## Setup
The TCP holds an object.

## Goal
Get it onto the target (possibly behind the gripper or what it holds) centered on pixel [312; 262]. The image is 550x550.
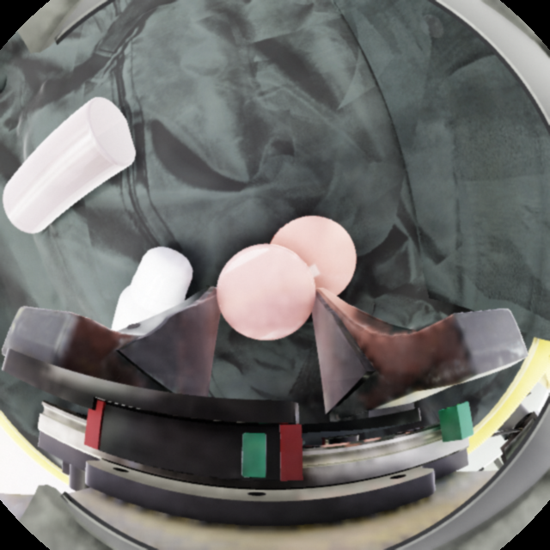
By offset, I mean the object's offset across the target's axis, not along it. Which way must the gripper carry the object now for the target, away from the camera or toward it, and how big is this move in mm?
Toward the camera, 7.3 mm.
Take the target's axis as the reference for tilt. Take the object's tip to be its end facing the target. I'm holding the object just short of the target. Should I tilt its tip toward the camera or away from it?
Toward the camera.
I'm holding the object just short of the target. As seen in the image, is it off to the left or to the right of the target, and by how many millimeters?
To the left, 31.5 mm
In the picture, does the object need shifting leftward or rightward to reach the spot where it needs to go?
It needs shifting rightward.
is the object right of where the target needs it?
no
